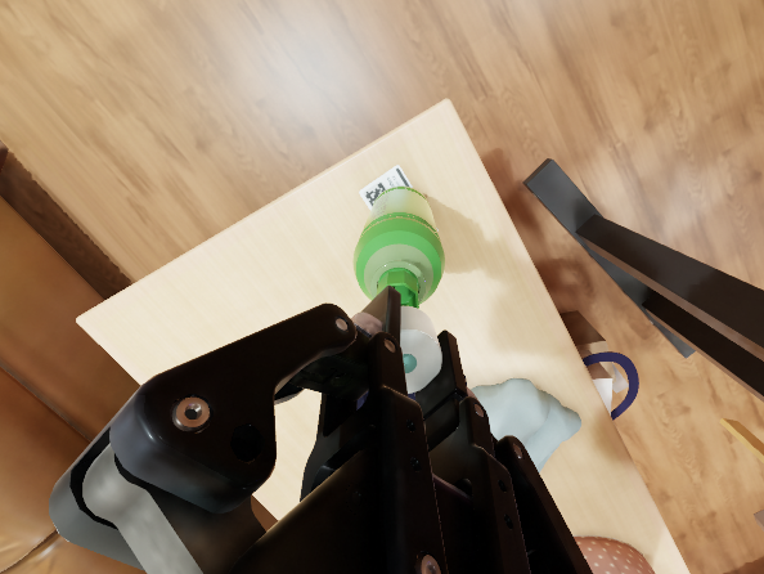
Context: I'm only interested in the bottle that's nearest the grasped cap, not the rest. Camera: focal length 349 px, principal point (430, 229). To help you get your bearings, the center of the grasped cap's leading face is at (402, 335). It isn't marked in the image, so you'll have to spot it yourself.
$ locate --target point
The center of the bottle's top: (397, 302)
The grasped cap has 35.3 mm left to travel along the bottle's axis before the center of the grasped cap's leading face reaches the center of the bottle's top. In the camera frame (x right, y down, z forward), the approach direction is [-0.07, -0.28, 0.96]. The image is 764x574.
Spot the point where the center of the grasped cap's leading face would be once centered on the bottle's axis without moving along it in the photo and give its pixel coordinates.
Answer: (396, 339)
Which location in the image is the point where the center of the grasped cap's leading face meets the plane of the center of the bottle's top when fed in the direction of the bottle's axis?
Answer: (402, 298)
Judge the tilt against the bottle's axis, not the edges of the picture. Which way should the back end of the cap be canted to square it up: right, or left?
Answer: It should be canted left.
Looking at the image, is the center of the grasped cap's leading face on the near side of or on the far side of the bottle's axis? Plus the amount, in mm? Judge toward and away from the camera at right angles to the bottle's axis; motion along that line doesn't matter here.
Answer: near side, 2.5 mm
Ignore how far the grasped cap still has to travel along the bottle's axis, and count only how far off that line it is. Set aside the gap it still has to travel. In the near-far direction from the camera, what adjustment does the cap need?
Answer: Move it farther from the camera.
